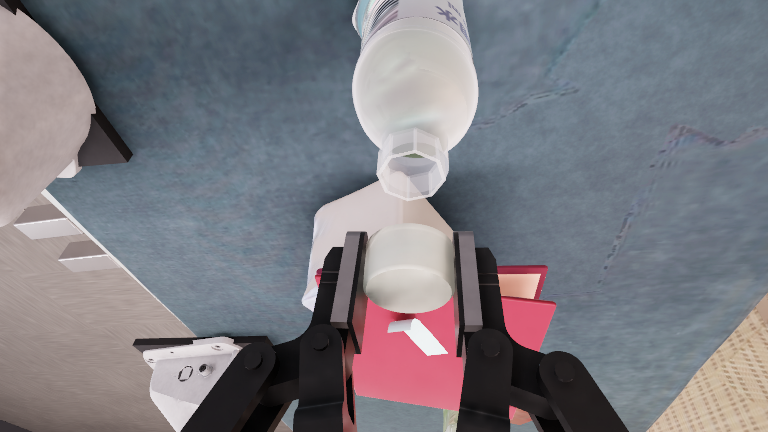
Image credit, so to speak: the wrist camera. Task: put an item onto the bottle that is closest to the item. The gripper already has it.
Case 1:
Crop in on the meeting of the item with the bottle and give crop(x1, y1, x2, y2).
crop(310, 100, 570, 360)
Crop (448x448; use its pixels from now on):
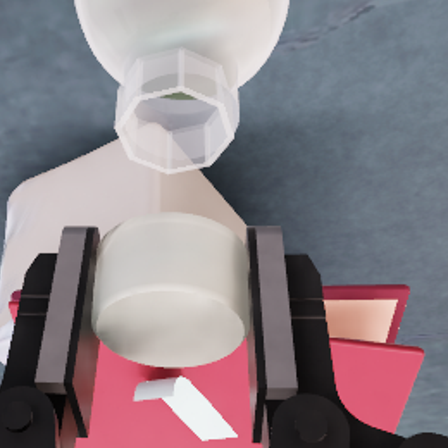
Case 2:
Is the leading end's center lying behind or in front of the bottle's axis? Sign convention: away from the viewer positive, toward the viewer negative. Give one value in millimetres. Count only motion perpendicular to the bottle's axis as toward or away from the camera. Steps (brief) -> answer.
Leading end at (171, 260), bottle at (174, 132)
Gap along the axis ≈ 25.8 mm
Pushed straight on, it lands at (172, 172)
Its miss has a component of 39.2 px away from the viewer
Scale that way ≈ 3.18 px/mm
Offset = 39.2 / 3.18 = 12.3 mm
Answer: 12.3
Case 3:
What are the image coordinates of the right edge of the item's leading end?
(248, 262)
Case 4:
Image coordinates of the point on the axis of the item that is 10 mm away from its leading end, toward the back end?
(170, 301)
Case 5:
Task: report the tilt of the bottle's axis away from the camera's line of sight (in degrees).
43°
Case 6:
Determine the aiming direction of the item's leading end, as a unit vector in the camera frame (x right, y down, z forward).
[0.06, -0.76, 0.65]
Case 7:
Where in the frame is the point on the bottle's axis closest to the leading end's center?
(173, 222)
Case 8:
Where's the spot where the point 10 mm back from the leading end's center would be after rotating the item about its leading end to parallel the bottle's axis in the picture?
(171, 300)
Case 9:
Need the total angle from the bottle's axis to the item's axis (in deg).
2°
